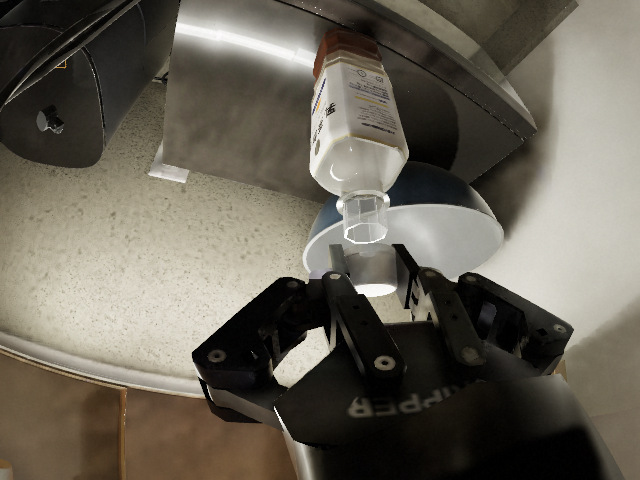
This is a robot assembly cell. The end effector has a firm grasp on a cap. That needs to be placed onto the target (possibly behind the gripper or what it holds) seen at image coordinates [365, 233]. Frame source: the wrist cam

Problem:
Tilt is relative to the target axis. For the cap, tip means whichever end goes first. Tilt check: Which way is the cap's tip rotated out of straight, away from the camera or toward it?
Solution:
The tip is rotated 3° toward the camera.
